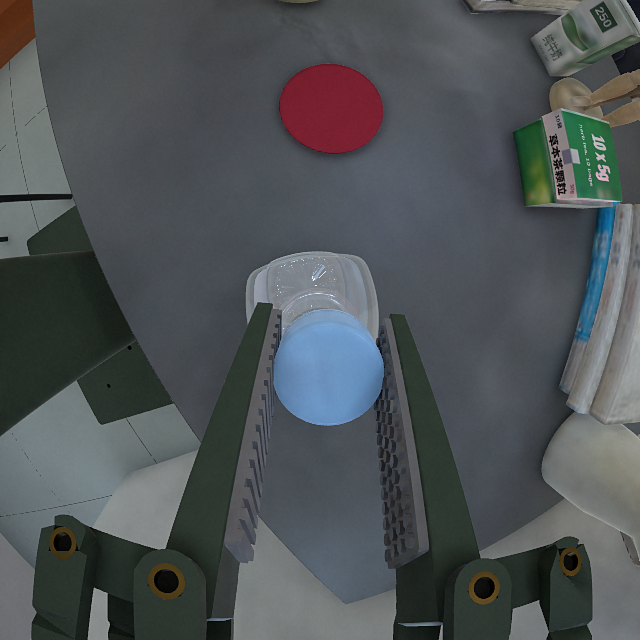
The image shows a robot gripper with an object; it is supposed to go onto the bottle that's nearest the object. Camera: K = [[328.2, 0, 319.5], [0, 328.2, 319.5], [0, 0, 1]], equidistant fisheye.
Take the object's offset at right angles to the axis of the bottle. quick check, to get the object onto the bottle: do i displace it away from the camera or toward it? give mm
toward the camera, 4 mm
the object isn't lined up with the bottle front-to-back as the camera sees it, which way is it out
back, away from the camera
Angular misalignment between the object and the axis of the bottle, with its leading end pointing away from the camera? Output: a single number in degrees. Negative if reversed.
2
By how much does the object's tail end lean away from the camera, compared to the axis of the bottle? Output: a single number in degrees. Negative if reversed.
-2
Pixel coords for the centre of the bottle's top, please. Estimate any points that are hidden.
(317, 332)
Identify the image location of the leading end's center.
(326, 356)
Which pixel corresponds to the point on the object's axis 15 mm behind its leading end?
(328, 373)
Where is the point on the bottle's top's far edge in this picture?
(327, 372)
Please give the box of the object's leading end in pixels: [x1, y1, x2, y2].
[278, 308, 374, 400]
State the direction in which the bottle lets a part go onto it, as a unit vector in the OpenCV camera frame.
[-0.07, -0.22, 0.97]
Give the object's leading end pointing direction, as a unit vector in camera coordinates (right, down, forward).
[-0.01, -0.20, 0.98]
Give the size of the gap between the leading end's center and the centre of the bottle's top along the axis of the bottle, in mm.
20 mm
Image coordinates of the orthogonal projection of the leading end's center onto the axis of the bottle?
(321, 347)
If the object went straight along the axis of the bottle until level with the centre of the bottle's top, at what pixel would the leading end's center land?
(322, 340)
